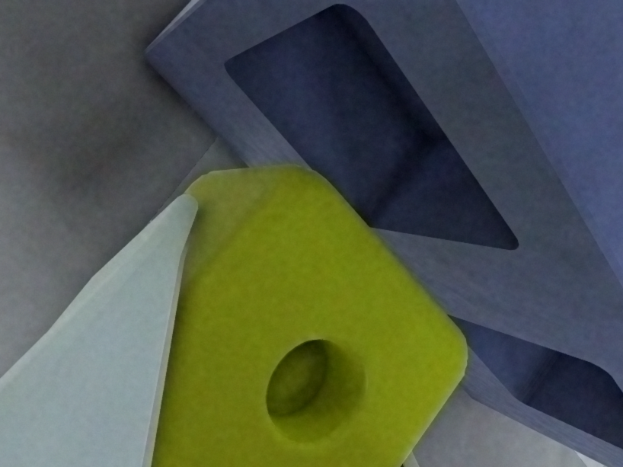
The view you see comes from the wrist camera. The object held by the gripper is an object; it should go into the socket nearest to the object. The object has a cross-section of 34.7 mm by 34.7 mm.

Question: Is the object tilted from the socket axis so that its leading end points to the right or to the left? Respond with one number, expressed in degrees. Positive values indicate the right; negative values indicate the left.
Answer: 0

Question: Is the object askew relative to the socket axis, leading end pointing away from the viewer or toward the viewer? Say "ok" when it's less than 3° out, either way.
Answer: ok

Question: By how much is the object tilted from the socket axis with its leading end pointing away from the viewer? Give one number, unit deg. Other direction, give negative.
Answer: 1

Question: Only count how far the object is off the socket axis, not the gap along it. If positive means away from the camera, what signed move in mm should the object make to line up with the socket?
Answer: -3.7 mm

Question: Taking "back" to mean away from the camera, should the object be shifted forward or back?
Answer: forward

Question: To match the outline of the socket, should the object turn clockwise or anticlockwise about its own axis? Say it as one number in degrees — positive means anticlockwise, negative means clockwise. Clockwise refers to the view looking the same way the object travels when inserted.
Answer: -2

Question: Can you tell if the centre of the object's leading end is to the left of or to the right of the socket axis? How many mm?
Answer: 6.0 mm right

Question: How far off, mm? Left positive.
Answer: -6.0 mm

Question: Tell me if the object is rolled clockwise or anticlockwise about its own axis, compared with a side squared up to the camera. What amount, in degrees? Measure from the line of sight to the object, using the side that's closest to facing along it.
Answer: 27° clockwise
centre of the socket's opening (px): (358, 149)
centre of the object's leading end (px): (334, 249)
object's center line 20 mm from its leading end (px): (242, 365)
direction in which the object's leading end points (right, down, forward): [0.61, -0.77, 0.17]
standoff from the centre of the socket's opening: 11.8 mm
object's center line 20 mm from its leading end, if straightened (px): (242, 365)
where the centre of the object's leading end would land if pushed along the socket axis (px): (384, 185)
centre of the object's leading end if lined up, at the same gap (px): (304, 216)
